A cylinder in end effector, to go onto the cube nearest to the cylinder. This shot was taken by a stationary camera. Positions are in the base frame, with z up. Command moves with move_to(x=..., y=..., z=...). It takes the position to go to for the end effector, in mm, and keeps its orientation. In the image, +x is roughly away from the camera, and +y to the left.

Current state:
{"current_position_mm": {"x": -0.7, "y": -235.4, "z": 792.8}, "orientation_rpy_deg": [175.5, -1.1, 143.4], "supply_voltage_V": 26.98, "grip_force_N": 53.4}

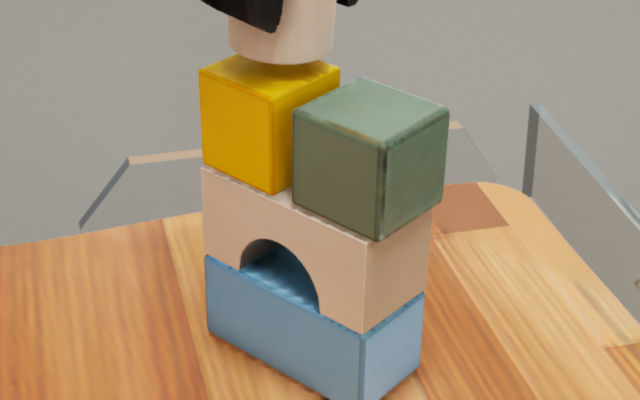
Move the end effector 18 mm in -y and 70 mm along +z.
move_to(x=-0.7, y=-253.4, z=862.8)
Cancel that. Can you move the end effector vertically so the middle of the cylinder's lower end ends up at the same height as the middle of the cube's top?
move_to(x=-0.7, y=-235.4, z=787.1)
